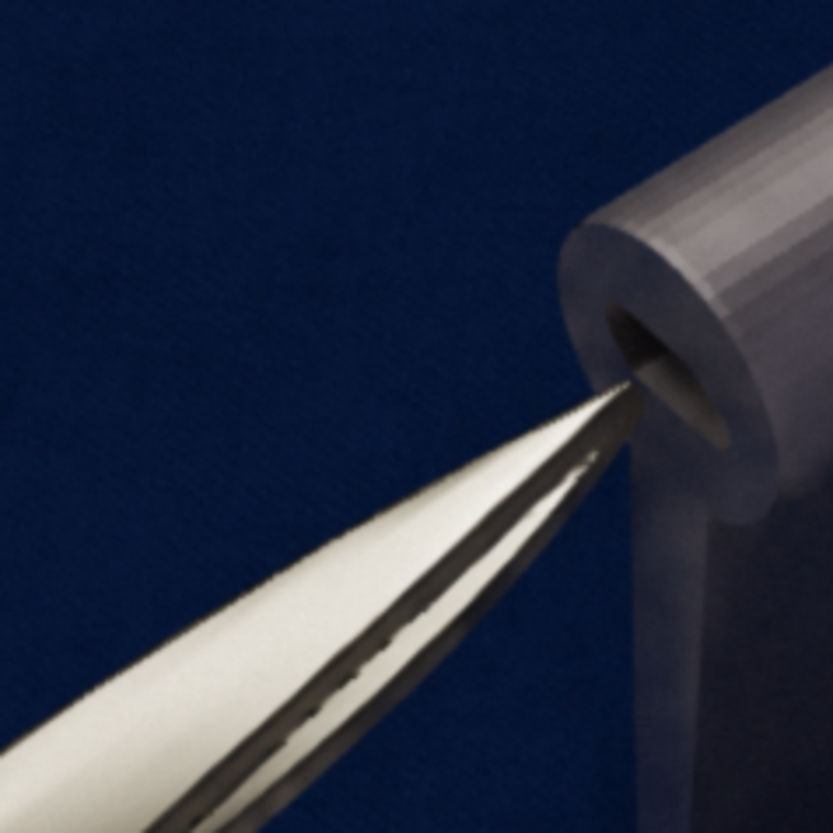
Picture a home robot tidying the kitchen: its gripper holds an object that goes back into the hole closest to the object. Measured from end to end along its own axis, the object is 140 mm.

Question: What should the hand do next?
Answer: Swing the object's back end 5 degrees up in the image and 7 degrees toward the camera, pivoting on its leading end. Then push it straight in.
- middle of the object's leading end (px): (641, 393)
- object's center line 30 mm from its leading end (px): (181, 751)
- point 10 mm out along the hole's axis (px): (513, 473)
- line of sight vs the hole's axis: 65 degrees
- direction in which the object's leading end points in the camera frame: [0.76, -0.60, 0.25]
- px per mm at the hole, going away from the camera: 8.4
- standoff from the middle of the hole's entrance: 1.7 mm
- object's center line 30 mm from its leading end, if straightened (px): (167, 696)
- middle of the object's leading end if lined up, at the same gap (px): (640, 392)
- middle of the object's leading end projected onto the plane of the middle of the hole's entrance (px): (667, 376)
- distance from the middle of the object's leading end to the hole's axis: 0.0 mm
